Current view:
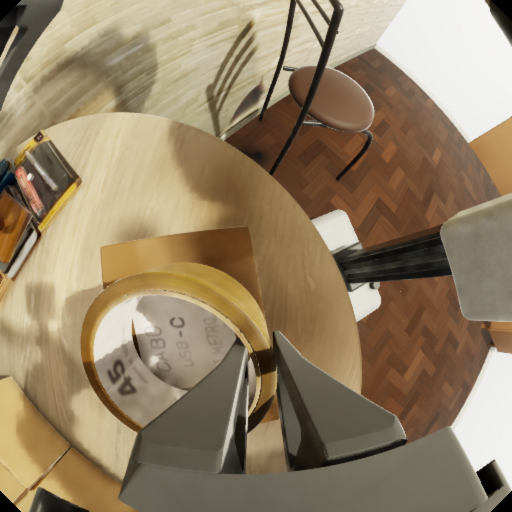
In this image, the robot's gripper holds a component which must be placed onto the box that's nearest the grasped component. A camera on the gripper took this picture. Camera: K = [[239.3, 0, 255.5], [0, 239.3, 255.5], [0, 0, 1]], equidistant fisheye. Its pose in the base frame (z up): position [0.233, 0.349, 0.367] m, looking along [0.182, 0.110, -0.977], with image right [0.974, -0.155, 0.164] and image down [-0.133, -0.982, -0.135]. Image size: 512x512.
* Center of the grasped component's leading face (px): (189, 340)
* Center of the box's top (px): (186, 344)
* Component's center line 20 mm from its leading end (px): (180, 355)
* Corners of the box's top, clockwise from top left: (100, 247), (248, 226), (279, 421), (140, 438)
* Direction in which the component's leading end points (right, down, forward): [-0.04, -0.06, 1.00]
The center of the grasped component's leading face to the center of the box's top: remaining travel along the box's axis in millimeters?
Unclear from this far: probably 1 to 18 mm. A closer look would help.
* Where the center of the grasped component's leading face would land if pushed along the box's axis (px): (191, 335)
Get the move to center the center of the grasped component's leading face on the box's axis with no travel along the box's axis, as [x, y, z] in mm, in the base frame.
[-4.7, -5.7, 0.0]
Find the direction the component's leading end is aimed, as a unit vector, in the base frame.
[0.15, 0.18, -0.97]
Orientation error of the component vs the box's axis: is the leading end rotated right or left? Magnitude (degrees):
6.7° right
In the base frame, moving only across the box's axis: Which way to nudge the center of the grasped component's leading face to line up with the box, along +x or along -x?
-x
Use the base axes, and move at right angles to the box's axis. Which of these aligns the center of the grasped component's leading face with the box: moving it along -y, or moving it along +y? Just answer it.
-y
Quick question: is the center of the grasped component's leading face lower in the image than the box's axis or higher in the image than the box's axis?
Higher
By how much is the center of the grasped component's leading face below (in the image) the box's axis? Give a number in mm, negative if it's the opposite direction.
-6.4
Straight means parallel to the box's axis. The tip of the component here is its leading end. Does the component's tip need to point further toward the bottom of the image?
Yes
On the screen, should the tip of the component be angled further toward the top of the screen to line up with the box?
No
